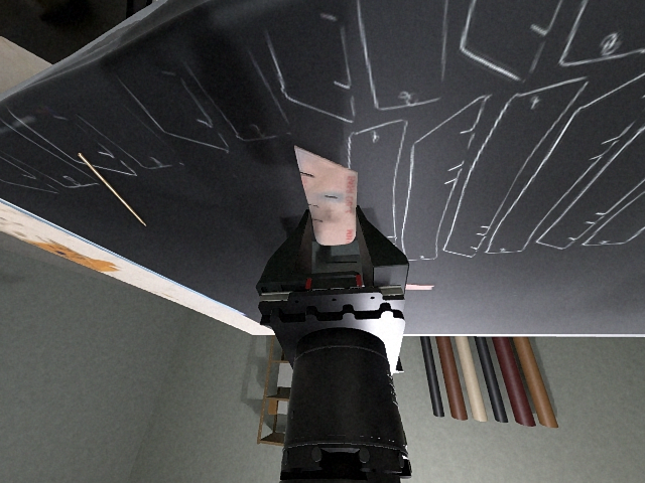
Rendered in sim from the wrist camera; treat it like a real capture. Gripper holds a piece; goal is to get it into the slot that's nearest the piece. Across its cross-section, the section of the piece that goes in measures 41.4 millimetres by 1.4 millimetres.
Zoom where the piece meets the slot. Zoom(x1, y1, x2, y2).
zoom(220, 120, 440, 340)
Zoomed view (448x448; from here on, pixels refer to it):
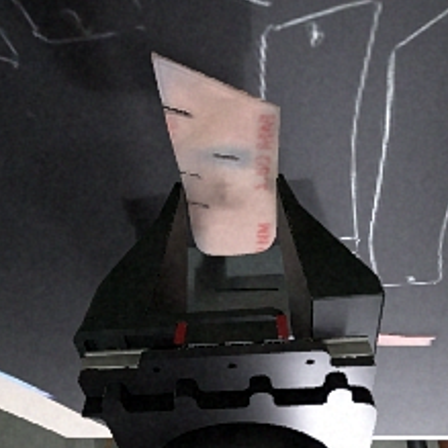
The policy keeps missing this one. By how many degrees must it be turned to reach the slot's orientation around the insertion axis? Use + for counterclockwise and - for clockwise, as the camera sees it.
-3.7°
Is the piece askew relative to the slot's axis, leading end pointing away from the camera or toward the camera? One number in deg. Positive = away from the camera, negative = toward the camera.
-4.7
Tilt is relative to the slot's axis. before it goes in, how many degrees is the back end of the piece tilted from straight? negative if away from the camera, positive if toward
-4.7°
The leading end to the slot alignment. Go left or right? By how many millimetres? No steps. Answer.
left, 0.3 mm
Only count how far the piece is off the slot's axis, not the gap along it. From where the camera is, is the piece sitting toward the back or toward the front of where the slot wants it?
front
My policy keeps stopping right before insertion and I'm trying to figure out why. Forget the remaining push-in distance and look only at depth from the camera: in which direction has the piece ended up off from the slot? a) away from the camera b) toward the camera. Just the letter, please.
b
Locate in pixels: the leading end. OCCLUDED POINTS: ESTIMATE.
[238, 253]
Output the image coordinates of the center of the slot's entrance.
[246, 289]
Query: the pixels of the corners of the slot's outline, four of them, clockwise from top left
[214, 288], [278, 287], [278, 290], [214, 291]
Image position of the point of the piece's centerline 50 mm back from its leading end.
[223, 181]
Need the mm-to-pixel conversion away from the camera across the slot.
1.3
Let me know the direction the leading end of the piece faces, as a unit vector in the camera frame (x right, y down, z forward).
[0.18, 0.63, 0.76]
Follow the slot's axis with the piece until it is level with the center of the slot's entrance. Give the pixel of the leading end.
[250, 309]
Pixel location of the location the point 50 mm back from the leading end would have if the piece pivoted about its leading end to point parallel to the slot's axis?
[224, 188]
